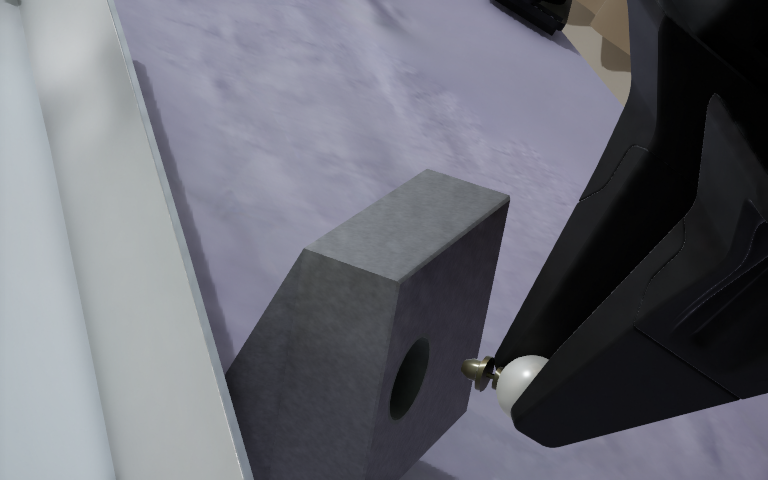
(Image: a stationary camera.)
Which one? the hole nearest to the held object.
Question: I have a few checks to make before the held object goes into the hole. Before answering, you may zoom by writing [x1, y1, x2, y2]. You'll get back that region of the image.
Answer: [330, 230, 560, 460]
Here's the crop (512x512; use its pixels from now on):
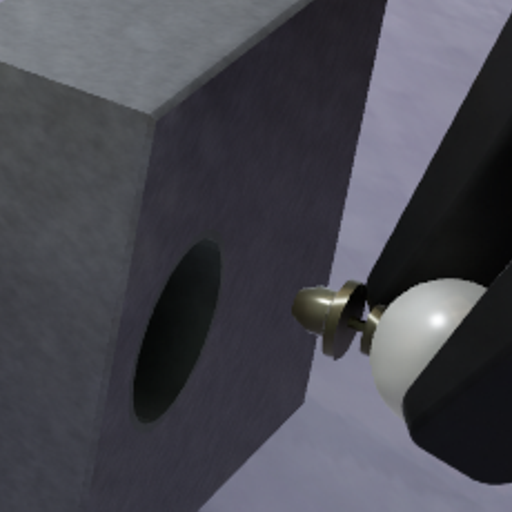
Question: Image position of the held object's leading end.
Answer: (295, 301)
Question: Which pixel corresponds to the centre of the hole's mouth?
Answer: (178, 331)
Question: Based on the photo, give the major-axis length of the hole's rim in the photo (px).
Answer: 196 px
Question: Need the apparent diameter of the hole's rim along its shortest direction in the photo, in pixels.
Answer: 59 px
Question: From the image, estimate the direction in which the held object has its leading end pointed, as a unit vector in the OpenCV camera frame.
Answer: [-0.89, -0.30, 0.35]
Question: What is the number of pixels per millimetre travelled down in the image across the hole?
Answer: 11.6
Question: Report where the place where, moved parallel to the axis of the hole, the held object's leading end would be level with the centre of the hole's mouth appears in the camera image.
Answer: (175, 257)
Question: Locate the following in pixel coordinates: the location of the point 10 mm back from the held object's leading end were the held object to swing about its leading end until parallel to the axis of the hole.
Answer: (405, 342)
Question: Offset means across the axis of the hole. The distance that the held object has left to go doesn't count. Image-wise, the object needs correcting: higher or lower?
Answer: Lower
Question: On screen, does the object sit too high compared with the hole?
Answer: Yes
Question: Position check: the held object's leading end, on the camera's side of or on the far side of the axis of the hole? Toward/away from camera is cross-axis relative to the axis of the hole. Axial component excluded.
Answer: camera's side
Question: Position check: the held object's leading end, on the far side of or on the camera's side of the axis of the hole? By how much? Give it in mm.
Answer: camera's side, 7.7 mm
